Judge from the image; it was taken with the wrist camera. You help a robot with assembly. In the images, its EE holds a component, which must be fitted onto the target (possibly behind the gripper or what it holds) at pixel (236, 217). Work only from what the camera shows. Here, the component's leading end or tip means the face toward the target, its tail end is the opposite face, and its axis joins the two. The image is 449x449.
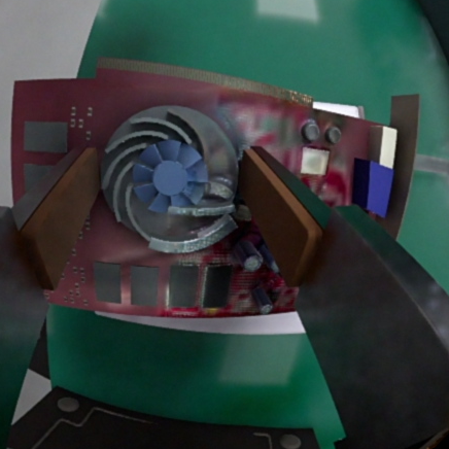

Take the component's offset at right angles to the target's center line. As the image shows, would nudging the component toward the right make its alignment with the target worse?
No
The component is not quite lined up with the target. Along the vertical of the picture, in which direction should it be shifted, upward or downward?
Downward
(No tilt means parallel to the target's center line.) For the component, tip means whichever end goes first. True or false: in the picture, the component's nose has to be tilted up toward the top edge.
False
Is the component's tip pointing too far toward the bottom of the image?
No
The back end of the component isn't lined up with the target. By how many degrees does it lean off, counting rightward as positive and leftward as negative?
+11.8°
